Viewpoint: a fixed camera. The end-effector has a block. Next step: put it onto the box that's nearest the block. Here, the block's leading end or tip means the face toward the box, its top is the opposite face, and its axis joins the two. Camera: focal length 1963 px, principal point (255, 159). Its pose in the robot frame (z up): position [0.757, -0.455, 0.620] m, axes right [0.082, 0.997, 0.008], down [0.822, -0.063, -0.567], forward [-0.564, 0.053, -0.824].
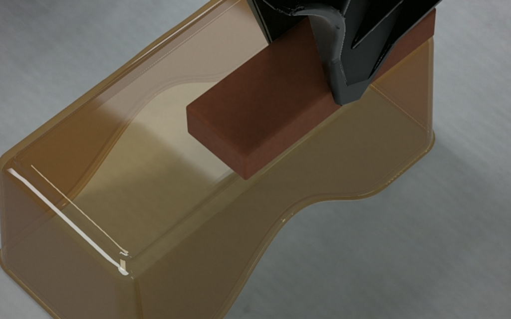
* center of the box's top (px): (220, 89)
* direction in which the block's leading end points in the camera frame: [0.02, 0.60, 0.80]

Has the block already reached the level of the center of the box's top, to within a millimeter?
no
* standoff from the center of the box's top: 14 mm
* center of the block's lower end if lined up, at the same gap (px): (220, 65)
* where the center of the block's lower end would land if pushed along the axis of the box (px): (311, 107)

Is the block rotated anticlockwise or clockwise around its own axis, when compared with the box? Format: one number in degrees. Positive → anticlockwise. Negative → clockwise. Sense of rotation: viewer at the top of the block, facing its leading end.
-0.6

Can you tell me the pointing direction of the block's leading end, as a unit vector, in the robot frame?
[0.04, 0.02, -1.00]

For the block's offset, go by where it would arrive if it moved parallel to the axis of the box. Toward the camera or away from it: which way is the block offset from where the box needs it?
Toward

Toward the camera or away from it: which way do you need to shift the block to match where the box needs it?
Away

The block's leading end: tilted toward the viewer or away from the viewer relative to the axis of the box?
toward

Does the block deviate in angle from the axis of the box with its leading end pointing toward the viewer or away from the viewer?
toward

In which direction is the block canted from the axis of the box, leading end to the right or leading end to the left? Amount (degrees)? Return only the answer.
right, 1.6°

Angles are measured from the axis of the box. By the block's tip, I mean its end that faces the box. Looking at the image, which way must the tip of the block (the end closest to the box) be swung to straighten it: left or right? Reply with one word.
left

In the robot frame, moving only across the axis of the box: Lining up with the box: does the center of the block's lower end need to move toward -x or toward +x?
-x

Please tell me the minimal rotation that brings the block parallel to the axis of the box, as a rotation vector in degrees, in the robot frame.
[-1, 2, 0]

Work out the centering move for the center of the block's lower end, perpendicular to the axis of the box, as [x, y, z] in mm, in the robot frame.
[-9.9, -31.0, 0.0]
